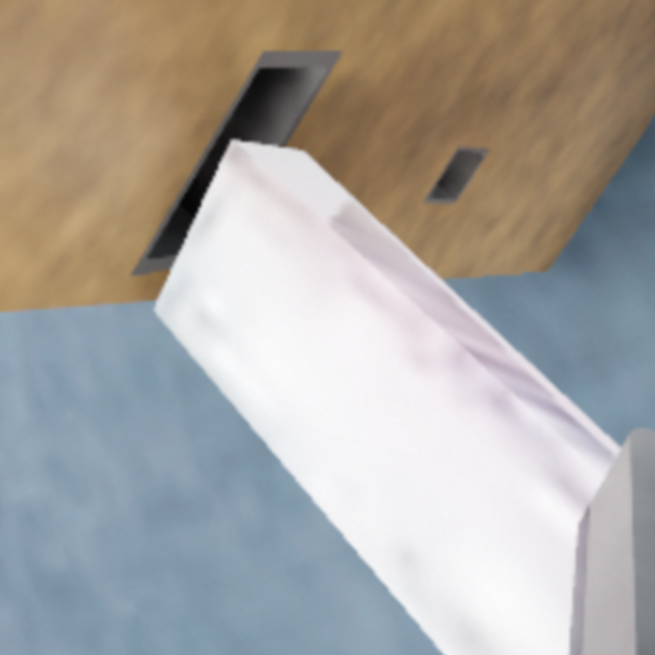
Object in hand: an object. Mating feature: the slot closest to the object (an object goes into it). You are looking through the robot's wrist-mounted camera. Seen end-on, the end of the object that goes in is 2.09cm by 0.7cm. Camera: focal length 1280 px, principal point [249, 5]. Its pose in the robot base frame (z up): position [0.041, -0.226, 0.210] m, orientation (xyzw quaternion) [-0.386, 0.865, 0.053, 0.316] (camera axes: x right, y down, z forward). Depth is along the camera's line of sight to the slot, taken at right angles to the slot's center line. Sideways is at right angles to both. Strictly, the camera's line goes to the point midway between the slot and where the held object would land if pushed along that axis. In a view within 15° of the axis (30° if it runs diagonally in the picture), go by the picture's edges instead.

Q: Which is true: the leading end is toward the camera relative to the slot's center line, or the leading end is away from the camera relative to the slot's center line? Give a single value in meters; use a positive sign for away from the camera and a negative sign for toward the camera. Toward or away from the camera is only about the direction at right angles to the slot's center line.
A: -0.001
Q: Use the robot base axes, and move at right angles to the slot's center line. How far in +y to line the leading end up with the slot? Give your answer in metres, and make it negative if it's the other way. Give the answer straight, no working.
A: -0.005
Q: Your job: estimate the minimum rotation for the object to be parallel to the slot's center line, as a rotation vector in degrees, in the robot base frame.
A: [3, -15, -6]
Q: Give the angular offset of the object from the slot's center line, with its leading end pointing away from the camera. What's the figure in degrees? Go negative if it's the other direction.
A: 16
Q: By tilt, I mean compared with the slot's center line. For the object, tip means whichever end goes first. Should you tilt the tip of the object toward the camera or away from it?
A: toward
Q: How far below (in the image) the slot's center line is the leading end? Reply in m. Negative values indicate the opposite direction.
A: 0.006
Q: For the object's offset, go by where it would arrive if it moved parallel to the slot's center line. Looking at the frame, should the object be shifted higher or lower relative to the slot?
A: Higher
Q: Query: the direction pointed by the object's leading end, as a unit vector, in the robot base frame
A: [0.92, 0.31, -0.26]
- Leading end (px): [219, 225]
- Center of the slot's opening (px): [238, 162]
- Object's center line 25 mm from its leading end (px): [361, 376]
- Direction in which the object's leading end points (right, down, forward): [-0.50, -0.39, 0.77]
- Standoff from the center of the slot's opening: 0.004 m
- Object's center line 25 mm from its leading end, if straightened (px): [391, 398]
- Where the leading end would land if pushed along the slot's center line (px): [195, 201]
